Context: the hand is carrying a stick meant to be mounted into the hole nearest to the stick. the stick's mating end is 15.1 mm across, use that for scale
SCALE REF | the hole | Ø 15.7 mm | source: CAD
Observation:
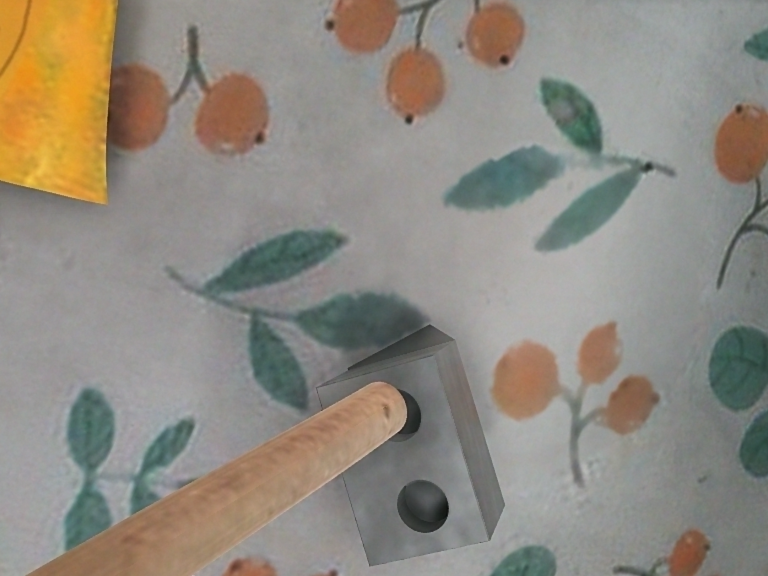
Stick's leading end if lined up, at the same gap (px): (379, 428)
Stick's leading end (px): (383, 407)
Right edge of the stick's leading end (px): (408, 410)
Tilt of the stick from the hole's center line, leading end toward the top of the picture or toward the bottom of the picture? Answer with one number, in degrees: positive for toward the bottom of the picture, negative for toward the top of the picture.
-6
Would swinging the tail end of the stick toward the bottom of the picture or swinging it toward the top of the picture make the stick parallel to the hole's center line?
Up
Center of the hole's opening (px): (395, 415)
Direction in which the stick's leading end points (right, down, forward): [0.44, -0.17, 0.88]
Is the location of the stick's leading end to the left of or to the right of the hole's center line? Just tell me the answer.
Right
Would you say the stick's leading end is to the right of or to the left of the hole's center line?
Right
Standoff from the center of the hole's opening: 17.8 mm
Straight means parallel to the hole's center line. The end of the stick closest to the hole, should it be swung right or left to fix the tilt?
It should be swung left.
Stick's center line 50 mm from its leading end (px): (283, 472)
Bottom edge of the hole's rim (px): (395, 442)
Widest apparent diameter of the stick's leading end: 55 px
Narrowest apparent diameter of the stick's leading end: 46 px
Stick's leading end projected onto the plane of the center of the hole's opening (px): (399, 395)
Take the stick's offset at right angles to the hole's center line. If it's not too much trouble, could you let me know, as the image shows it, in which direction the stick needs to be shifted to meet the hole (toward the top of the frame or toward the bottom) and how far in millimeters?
Toward the bottom of the frame, 5.9 mm
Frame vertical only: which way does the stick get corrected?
Toward the bottom
